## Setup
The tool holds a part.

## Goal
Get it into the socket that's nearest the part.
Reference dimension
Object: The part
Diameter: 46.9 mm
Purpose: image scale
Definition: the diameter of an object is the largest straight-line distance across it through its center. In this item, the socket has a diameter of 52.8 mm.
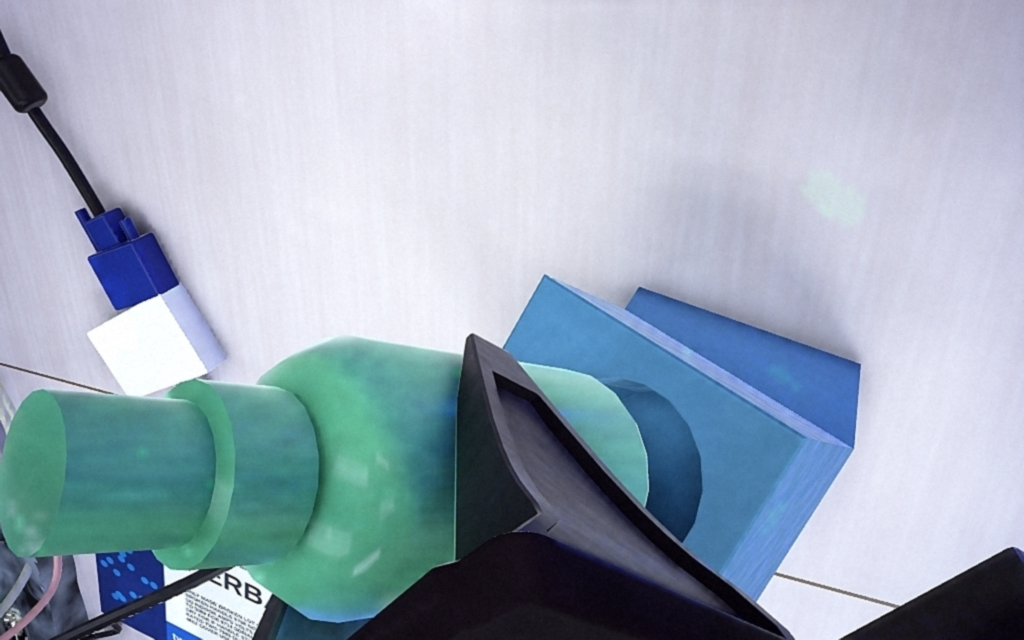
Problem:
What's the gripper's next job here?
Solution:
Tilt the part's back end 9.0° closer to the camera, pivoting on its leading end. Move the part 8 mm farther from the camera. Then guide it straight in.
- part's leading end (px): [562, 475]
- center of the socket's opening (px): [605, 476]
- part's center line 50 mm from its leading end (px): [394, 474]
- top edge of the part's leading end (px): [564, 372]
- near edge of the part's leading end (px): [652, 480]
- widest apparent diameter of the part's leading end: 209 px
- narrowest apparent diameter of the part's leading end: 163 px
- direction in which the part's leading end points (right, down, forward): [0.65, 0.14, 0.74]
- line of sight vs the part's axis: 37.4°
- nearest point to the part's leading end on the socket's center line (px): [533, 473]
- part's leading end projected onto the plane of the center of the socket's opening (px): [632, 478]
